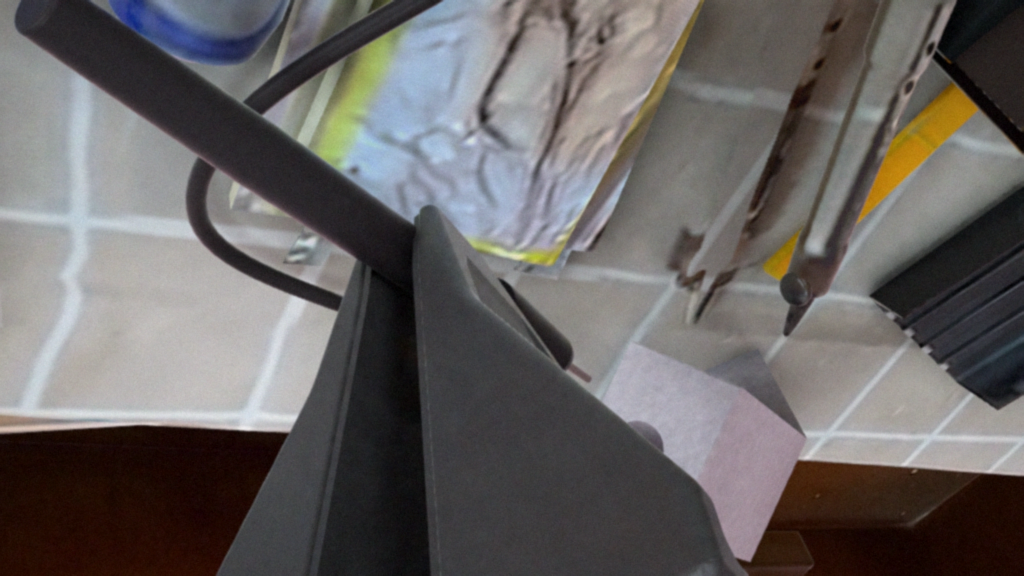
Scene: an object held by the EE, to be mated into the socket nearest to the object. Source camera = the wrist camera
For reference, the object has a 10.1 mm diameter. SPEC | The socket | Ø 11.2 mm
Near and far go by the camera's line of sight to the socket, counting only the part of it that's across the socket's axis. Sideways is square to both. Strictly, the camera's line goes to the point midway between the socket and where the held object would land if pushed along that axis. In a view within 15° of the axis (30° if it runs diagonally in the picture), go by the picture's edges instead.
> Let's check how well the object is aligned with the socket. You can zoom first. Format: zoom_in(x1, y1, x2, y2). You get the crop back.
zoom_in(440, 280, 700, 540)
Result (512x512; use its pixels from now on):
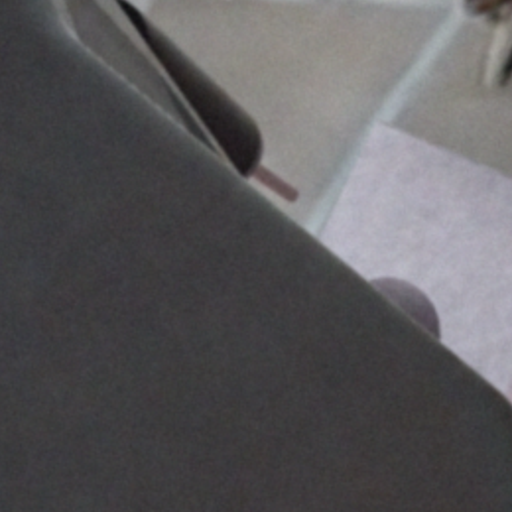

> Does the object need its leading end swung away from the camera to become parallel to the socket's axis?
yes

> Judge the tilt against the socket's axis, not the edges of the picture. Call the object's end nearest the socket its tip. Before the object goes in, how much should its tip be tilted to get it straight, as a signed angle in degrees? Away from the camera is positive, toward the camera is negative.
+3°

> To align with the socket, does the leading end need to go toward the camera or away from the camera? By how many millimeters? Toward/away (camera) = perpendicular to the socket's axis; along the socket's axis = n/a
toward, 5.1 mm

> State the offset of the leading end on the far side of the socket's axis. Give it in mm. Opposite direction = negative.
5.1

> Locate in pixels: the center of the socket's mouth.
x=384, y=336

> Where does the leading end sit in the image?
x=299, y=199

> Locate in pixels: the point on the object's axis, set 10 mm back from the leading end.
x=247, y=164

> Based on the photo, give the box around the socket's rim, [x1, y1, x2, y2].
[329, 277, 440, 396]

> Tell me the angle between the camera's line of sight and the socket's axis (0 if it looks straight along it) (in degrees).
24°

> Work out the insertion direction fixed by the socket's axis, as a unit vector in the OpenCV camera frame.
[0.48, 0.31, 0.82]

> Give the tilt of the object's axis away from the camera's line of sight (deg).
32°

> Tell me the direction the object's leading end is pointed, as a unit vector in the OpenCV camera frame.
[0.50, 0.37, 0.78]

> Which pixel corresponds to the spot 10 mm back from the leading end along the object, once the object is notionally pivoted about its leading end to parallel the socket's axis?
x=250, y=172

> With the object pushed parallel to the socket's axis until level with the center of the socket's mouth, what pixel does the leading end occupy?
x=375, y=243
